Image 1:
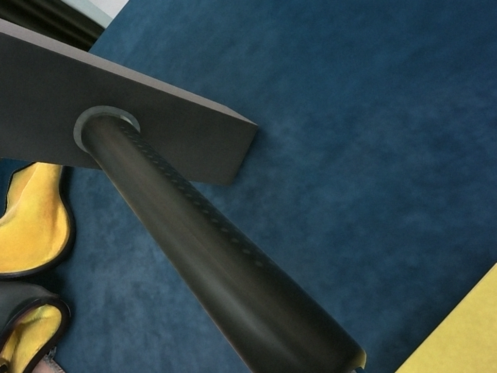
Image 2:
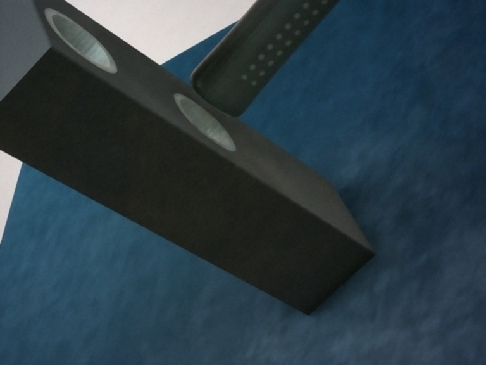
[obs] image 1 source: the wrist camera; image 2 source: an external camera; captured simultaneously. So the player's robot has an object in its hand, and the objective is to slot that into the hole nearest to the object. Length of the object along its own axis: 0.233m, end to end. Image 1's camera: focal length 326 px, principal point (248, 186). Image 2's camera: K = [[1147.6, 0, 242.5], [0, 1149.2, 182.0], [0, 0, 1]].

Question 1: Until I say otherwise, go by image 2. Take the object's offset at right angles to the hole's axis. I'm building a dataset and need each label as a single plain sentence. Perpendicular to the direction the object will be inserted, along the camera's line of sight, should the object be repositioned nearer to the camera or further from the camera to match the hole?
It should be repositioned further from the camera.

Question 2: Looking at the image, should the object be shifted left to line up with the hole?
No

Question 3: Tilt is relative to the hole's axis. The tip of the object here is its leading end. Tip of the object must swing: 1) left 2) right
1

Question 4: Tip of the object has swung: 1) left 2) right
2
